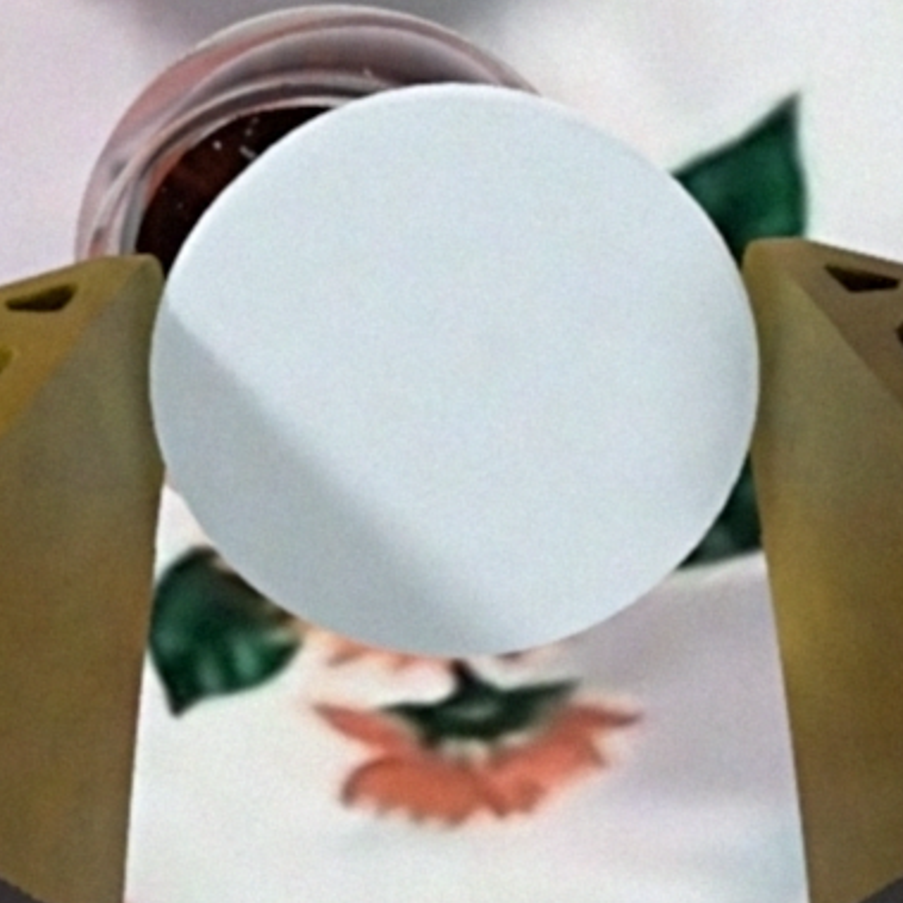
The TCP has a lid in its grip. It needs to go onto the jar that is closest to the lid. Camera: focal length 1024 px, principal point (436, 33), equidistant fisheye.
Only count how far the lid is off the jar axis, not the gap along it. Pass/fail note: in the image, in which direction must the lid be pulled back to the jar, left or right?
Left

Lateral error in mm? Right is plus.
15 mm

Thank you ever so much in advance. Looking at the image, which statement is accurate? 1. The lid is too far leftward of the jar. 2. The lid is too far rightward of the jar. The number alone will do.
2
